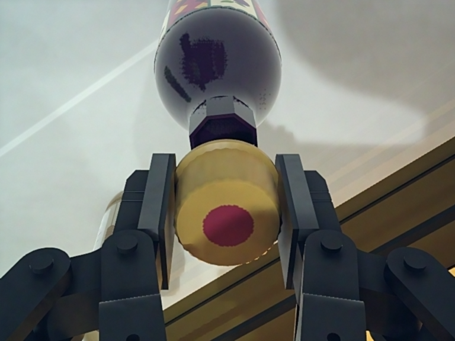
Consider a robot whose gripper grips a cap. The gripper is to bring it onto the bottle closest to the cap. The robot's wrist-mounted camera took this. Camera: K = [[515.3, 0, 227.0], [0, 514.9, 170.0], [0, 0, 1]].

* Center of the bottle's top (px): [224, 145]
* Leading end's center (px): [225, 187]
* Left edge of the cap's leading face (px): [171, 191]
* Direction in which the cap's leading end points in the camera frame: [-0.04, -0.50, 0.87]
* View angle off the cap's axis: 32 deg
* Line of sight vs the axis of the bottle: 28 deg
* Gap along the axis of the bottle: 32.9 mm
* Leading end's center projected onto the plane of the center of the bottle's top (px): [222, 139]
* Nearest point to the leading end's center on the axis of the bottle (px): [227, 194]
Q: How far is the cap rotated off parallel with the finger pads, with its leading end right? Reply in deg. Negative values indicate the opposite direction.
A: -1
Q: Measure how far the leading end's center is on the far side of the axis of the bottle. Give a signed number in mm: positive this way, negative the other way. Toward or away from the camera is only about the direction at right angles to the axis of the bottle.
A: -2.5
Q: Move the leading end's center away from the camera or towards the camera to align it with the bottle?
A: Away
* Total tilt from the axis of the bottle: 1 deg
